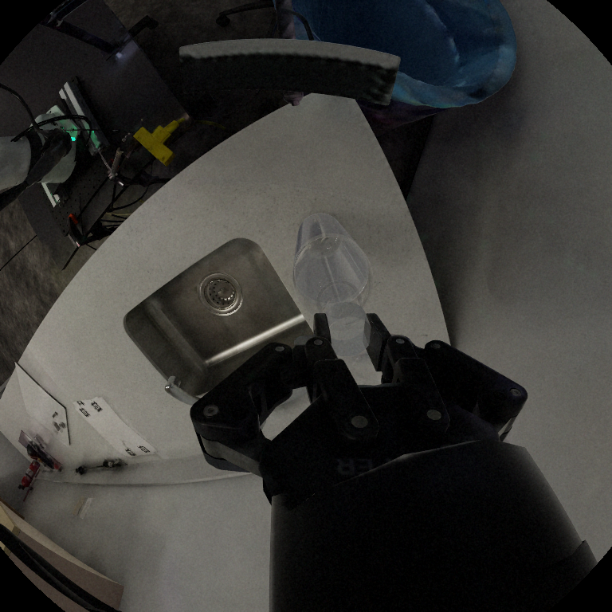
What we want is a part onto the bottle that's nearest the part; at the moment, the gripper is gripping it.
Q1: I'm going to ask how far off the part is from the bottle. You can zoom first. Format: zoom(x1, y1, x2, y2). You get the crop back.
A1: zoom(280, 260, 380, 360)
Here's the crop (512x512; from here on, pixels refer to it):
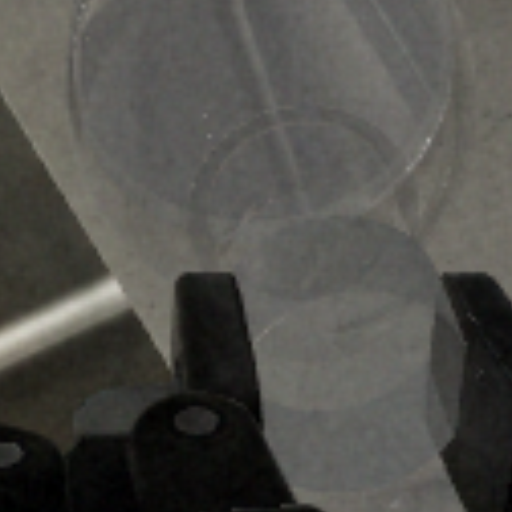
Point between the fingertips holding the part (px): [328, 334]
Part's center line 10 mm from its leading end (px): [342, 362]
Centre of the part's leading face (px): [331, 317]
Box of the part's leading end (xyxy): [215, 215, 444, 410]
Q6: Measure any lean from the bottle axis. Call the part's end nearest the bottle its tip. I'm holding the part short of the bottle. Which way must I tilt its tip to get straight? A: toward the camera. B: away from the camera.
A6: B
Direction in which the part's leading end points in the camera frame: [-0.01, -0.49, 0.87]
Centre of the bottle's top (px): [305, 220]
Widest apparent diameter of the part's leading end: 232 px
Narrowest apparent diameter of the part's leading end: 192 px
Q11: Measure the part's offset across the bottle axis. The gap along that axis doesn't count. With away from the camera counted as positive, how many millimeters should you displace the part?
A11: -3.5 mm
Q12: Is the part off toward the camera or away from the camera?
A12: away from the camera
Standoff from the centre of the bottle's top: 21.9 mm
